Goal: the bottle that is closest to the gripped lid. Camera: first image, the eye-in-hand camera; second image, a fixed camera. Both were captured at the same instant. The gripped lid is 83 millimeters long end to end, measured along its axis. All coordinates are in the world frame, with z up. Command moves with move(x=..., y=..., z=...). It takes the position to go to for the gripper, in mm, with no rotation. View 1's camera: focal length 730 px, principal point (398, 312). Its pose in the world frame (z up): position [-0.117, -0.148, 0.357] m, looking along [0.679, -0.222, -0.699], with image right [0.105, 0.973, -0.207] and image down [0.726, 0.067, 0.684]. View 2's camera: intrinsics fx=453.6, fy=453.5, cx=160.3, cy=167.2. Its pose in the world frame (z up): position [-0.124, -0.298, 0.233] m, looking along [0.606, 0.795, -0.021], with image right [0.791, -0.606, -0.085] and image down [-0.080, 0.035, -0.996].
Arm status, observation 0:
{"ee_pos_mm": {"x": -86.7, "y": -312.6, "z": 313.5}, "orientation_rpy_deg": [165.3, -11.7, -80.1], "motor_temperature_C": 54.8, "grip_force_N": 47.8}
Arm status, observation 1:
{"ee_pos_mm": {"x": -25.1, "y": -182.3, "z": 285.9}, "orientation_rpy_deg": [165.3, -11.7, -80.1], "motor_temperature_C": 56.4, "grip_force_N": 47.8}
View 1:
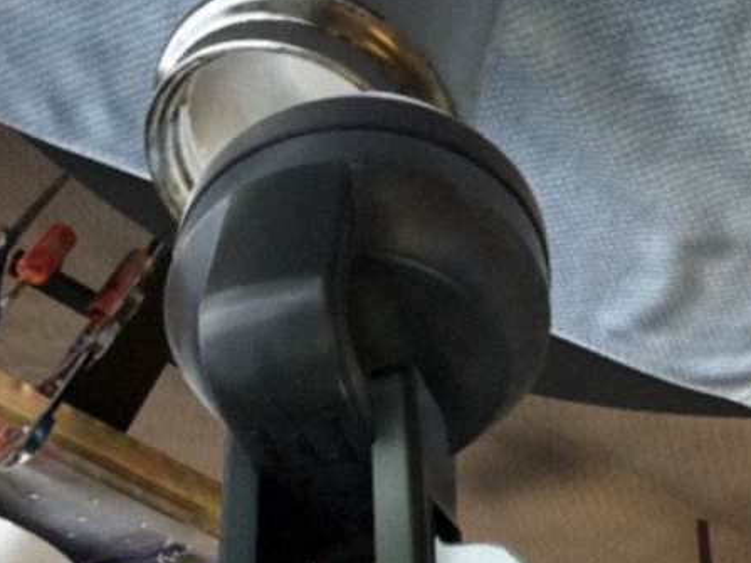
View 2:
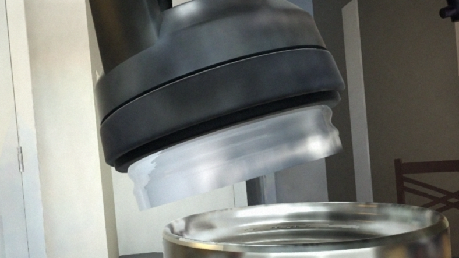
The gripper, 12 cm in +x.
move(x=94.9, y=-182.3, z=285.9)
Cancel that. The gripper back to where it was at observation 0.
move(x=-86.7, y=-312.6, z=313.5)
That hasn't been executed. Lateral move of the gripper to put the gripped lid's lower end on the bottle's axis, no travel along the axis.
move(x=-29.9, y=-206.2, z=285.9)
